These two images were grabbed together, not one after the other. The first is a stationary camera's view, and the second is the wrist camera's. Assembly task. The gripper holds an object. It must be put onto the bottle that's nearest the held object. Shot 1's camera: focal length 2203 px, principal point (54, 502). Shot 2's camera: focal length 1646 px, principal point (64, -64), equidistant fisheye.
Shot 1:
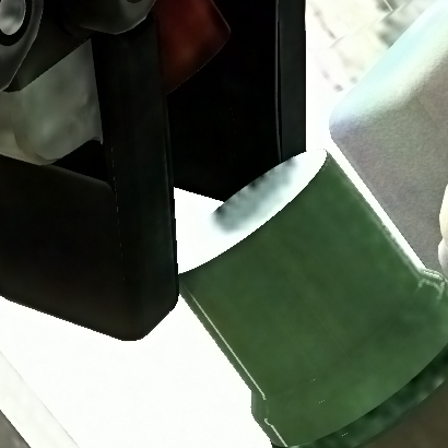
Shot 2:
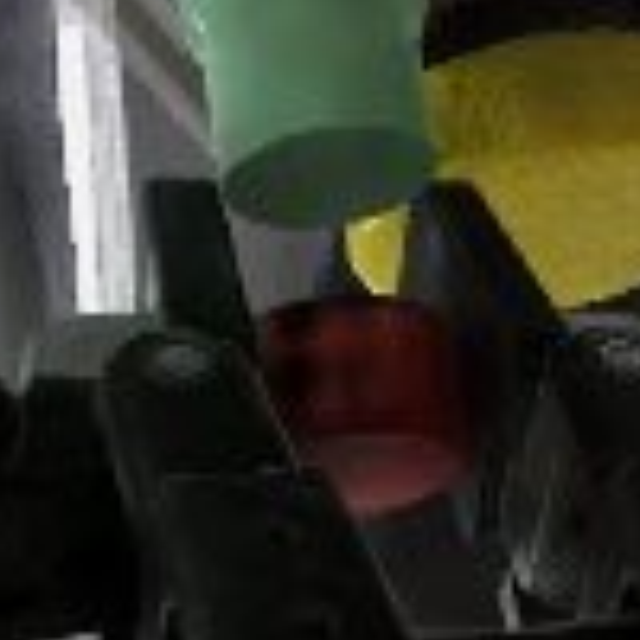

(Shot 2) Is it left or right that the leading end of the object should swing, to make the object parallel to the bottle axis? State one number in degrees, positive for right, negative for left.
-1
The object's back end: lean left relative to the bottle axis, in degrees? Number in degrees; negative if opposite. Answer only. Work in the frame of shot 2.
+1
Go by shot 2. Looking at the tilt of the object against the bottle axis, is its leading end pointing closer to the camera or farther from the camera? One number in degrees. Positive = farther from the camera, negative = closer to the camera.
+4
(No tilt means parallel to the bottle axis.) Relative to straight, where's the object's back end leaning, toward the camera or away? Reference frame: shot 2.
It's leaning toward the camera.
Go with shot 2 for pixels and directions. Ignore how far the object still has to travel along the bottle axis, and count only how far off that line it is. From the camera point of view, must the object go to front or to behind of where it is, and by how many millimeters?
To front, 3 mm
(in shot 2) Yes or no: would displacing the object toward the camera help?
Yes
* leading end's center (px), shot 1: (139, 91)
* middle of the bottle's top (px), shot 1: (244, 210)
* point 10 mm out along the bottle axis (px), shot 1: (188, 136)
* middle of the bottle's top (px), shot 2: (330, 181)
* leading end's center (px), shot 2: (328, 351)
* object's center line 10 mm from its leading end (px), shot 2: (339, 446)
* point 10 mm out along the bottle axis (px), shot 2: (343, 273)
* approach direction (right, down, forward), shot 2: [-0.05, -0.80, 0.60]
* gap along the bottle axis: 16 mm
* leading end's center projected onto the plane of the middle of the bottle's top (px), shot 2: (308, 198)
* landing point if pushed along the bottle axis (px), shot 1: (230, 213)
